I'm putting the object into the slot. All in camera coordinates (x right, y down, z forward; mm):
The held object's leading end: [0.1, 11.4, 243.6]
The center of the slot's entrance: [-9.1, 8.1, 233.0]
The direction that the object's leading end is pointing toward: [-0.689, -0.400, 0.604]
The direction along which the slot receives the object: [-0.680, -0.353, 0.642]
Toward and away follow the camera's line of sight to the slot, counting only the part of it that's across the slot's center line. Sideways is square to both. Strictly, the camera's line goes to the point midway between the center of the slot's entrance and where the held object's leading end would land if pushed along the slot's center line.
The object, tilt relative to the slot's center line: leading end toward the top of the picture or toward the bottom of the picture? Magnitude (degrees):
Up, 2.0 degrees

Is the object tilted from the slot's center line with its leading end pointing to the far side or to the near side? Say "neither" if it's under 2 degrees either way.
Near side

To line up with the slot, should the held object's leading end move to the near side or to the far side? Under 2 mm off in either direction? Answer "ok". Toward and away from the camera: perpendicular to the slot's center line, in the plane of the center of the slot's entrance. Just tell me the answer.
Near side
